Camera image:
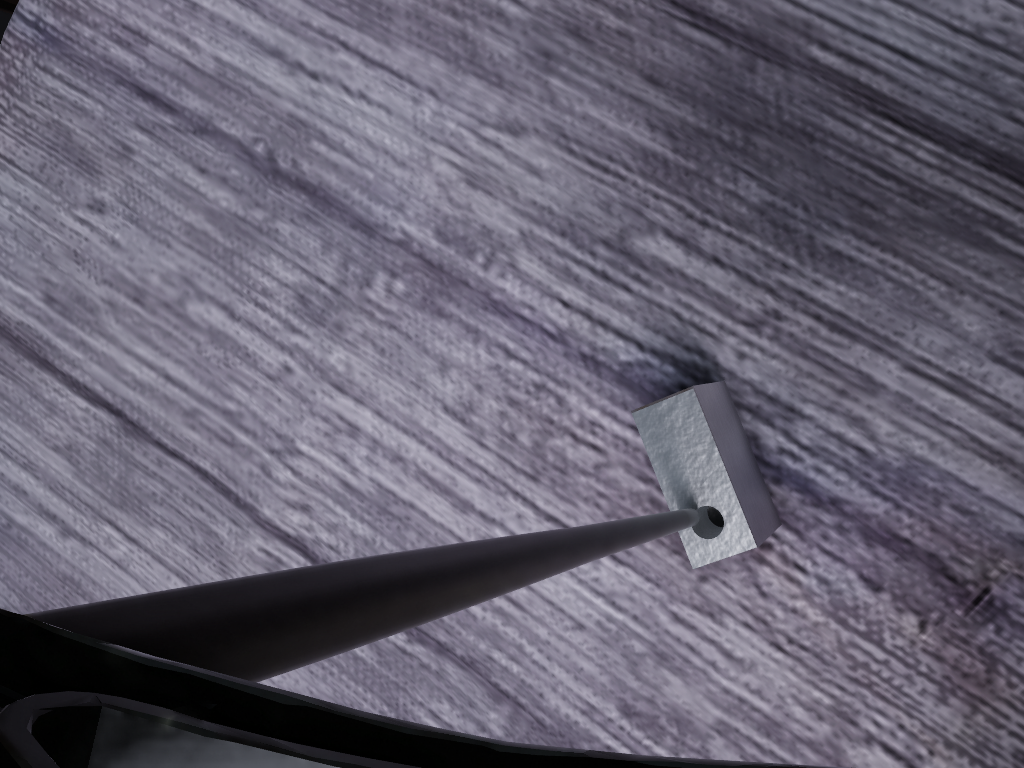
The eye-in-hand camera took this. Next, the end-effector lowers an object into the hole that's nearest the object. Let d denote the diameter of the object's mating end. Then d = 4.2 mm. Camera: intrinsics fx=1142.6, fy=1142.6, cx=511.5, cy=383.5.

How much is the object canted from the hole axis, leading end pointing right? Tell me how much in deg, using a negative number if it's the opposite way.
0

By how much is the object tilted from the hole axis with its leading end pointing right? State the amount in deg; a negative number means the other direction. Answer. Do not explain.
0

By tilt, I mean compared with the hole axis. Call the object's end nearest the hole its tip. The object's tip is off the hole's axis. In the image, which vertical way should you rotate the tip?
Up

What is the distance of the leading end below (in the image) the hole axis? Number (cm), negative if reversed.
-0.11

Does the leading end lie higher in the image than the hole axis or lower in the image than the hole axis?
Higher

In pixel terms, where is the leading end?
[691, 517]

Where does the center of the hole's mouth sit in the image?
[707, 522]

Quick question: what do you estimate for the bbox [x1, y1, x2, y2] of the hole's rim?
[690, 505, 723, 539]

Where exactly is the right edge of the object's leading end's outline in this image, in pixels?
[700, 517]

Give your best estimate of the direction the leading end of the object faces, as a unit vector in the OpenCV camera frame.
[0.37, 0.05, 0.93]

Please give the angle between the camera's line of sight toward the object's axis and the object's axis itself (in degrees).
13°

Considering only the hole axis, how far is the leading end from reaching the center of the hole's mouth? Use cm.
Hard to tell when looking along the axis: roughly 0.00 to 0.80 cm. A side view would help.

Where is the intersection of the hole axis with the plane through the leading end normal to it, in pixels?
[706, 523]

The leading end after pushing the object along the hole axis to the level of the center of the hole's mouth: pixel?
[692, 516]
